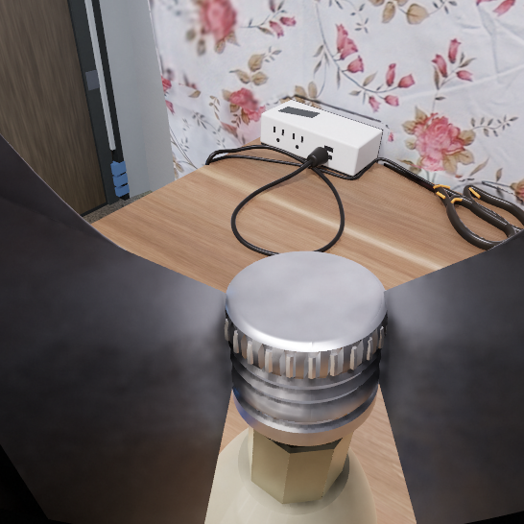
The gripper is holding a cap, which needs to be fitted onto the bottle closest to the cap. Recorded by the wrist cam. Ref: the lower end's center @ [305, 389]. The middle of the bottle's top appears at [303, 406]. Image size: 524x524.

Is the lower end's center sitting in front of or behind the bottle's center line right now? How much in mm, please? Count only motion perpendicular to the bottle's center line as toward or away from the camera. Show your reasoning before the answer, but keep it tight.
Lower end at [305, 389], bottle at [303, 406]
Gap along the axis ≈ 11.3 mm
Pushed straight on, it lands at [300, 417]
Its miss has a component of 11.6 px toward the viewer
Scale that way ≈ 3.3 px/mm
Offset = 11.6 / 3.3 = 3.5 mm
Answer: in front, 3.5 mm
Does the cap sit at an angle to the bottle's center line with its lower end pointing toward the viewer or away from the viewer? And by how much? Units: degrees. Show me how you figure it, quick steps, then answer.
Lower end at [305, 389]
20 mm back along its center line: [305, 324]
If it were straight, that would be at [314, 328]
The difference has a component of 3.2 px away from the viewer
At about 3.37 px/mm, that's 3.2 / 3.37 = 0.9 mm
Its top leans asin(0.9 / 20) = 3° that way, so its lower end points toward the viewer
Answer: toward, 3°
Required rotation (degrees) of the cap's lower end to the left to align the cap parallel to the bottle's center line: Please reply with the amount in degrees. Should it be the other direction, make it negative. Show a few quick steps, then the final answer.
Lower end at [305, 389]
20 mm back along its center line: [305, 324]
If it were straight, that would be at [314, 328]
The difference has a component of 9.3 px to the left
At about 4.81 px/mm, that's 9.3 / 4.81 = 1.9 mm
Its top leans asin(1.9 / 20) = 5° that way, so its lower end points to the right
Answer: 5
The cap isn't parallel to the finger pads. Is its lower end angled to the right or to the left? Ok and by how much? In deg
left, 1°
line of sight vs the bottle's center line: 37°
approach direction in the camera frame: [-0.11, 0.75, 0.66]
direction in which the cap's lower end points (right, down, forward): [-0.02, 0.79, 0.62]
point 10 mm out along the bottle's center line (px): [307, 381]
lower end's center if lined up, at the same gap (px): [307, 377]
